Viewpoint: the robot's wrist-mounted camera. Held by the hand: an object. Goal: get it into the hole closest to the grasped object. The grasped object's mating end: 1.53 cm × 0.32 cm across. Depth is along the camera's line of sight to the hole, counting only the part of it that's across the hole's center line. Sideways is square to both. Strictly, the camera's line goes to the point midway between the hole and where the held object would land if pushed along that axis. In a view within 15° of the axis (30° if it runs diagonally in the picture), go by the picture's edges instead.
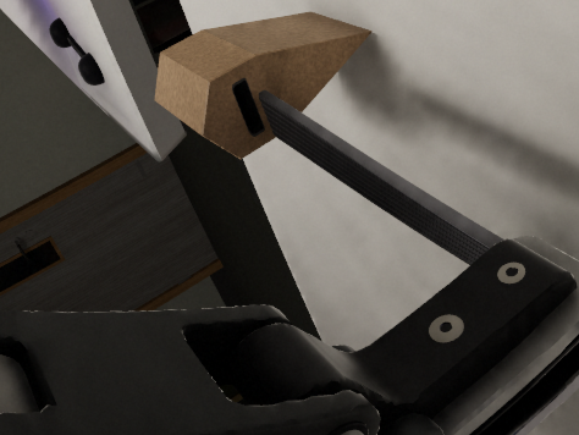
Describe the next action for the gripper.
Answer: Tilt the object's tail end 3° toward the top of the picture, pivoting on its leading end. Shift the object 1.8 mm toward the bottom of the picture and 3.7 mm toward the viewer. Then guide it straight in.
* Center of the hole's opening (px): (248, 108)
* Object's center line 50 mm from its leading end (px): (378, 186)
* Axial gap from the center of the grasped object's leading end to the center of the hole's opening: 3.9 mm
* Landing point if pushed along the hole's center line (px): (260, 108)
